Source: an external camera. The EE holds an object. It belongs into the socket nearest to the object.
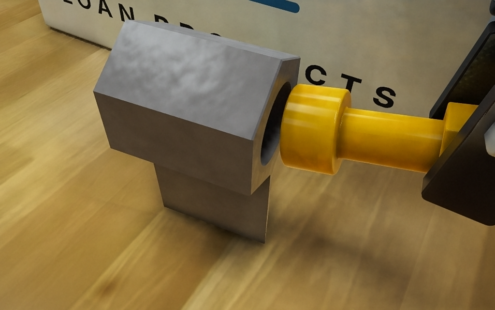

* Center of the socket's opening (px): (276, 124)
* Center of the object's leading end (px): (292, 125)
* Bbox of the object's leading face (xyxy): [278, 83, 304, 166]
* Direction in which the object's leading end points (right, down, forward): [-0.92, -0.17, 0.36]
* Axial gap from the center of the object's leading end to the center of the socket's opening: 5 mm
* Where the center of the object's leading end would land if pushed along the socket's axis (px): (279, 121)
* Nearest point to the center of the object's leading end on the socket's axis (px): (290, 128)
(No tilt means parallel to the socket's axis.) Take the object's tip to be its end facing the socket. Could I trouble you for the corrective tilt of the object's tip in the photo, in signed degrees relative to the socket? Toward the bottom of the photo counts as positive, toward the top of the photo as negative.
-7.4°
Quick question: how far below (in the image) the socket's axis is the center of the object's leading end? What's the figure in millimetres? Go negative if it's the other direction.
-1
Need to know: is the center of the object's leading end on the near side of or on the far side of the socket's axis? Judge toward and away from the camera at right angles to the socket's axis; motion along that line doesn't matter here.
Far side
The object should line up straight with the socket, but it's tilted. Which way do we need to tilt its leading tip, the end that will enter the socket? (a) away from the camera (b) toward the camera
b
